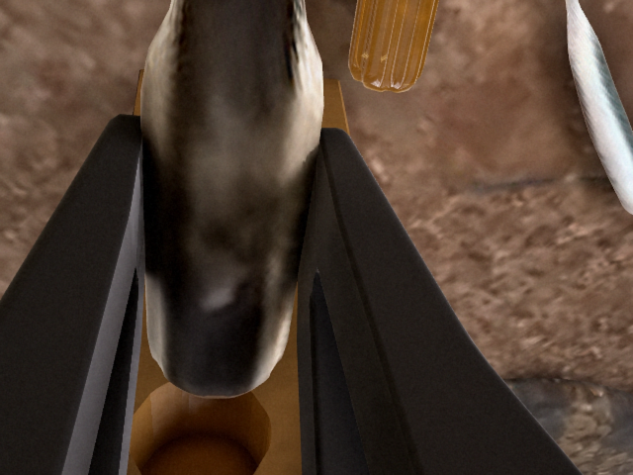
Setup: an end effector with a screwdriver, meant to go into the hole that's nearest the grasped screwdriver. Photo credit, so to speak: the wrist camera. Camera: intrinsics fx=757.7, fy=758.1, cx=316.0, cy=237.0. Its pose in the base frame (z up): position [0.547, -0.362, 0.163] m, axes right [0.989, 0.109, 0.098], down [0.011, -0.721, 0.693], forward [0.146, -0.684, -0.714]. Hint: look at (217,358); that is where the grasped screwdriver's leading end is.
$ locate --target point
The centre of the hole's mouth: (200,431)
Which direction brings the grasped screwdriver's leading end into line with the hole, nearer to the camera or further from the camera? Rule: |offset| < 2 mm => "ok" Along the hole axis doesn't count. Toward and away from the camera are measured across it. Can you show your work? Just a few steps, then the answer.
Leading end at (217,358), hole at (200,431)
Gap along the axis ≈ 17.3 mm
Pushed straight in, it lands at (215,428)
Its miss has a component of 2.9 px further from the camera
Scale that way ≈ 5.83 px/mm
Offset = 2.9 / 5.83 = 0.5 mm
=> ok
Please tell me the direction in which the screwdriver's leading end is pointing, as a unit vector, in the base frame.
[-0.01, -1.00, 0.00]
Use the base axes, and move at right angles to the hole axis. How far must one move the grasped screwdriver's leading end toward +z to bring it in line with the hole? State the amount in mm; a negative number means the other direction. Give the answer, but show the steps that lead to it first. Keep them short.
Move to the right ≈ -2.2 mm, along [1.00, 0.00, 0.01]
Move further from the camera ≈ -0.5 mm, along [0.01, 0.00, -1.00]
z: -2.2 × 0.01 + -0.5 × -1.0 = 0.5 mm
=> 0.5
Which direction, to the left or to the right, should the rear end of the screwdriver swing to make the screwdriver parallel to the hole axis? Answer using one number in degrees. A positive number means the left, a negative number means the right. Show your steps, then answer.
Leading end at (217,358)
30 mm back along its center line: (225,187)
If it were straight, that would be at (222,188)
The difference has a component of 2.6 px to the right
At about 9.33 px/mm, that's 2.6 / 9.33 = 0.3 mm
Its rear end leans asin(0.3 / 30) = 1° that way, so its leading end points to the left
=> 1
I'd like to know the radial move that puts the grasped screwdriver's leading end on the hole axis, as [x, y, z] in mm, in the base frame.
[-2.2, 0.0, 0.5]
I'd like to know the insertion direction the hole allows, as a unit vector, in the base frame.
[0.00, -1.00, 0.00]
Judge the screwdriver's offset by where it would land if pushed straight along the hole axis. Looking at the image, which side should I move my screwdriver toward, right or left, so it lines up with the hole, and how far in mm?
Left, 2.2 mm
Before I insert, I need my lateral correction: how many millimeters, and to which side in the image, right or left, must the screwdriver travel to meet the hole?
2.2 mm, left
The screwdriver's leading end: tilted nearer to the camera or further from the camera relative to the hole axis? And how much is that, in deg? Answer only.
0°
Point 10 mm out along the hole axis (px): (200,393)
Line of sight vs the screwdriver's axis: 37°
